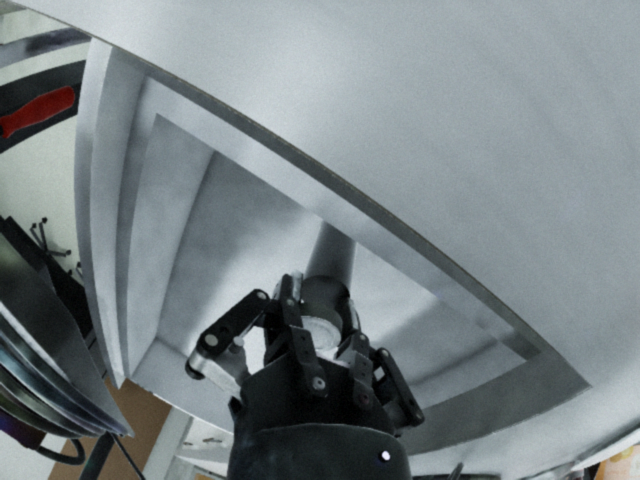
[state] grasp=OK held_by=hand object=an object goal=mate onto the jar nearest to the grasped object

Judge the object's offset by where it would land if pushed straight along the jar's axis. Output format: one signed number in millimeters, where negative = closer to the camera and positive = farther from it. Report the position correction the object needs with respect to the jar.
4

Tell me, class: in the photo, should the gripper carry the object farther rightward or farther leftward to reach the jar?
It should carry it farther rightward.

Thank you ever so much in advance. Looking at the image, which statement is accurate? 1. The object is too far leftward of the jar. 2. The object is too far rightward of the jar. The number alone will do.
1

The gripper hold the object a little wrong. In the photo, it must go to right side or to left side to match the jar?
Right side

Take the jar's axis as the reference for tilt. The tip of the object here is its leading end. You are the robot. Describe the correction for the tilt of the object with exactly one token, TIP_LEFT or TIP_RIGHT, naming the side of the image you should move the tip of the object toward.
TIP_RIGHT
